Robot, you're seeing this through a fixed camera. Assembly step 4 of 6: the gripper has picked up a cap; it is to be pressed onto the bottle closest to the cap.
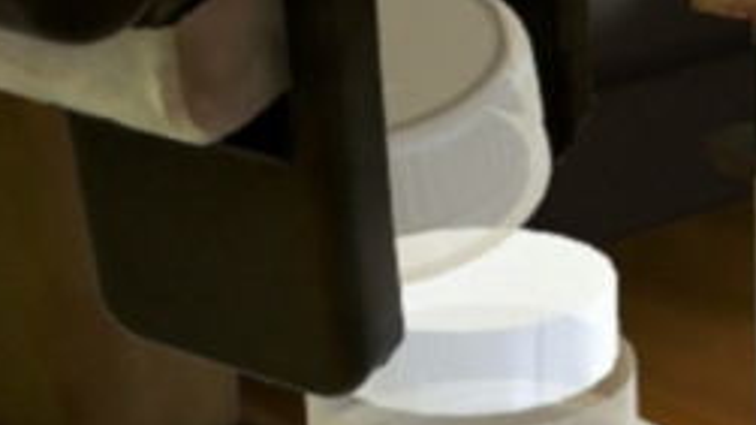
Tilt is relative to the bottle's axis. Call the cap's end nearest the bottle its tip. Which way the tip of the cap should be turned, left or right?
It should be turned to the left.

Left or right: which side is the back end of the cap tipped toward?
Left

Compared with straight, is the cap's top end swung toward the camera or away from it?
The top end is swung toward the camera.

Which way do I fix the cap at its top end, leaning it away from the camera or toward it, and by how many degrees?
Away from the camera, 16°

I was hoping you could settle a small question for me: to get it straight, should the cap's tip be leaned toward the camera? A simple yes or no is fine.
Yes

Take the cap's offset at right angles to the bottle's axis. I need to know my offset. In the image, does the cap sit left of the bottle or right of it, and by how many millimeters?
Left of it, 7.3 mm

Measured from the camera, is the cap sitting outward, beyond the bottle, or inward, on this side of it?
Outward

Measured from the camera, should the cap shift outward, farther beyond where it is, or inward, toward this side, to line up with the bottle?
Inward

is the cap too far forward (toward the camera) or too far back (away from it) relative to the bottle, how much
too far back, 4.5 mm
